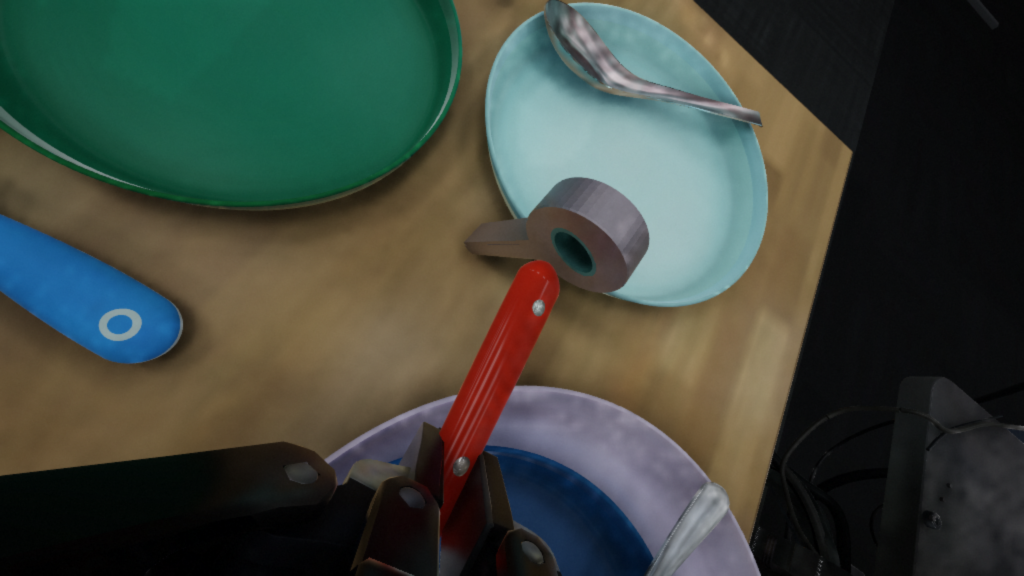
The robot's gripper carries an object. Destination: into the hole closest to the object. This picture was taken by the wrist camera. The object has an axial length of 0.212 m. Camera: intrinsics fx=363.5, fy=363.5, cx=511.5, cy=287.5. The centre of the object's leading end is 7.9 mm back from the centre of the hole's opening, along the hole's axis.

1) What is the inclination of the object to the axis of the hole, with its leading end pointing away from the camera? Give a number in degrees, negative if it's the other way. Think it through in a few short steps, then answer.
If it were straight, the object would be seen about 61° from end-on
It's seen about 68° from end-on
Its tail end leans 68 - 61 = 7° farther from the camera, so its leading end points closer to the camera
Final answer: -7

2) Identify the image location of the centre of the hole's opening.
(573, 253)

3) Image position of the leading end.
(548, 263)

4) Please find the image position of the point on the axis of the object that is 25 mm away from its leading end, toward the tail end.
(515, 327)

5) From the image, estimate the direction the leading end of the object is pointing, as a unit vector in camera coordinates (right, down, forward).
[0.45, -0.85, 0.28]

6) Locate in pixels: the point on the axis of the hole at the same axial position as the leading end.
(561, 269)

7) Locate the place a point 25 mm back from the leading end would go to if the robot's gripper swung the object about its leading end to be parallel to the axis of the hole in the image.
(504, 318)

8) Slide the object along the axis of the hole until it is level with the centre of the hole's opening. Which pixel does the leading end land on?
(561, 247)

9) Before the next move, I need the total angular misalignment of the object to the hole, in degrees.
12
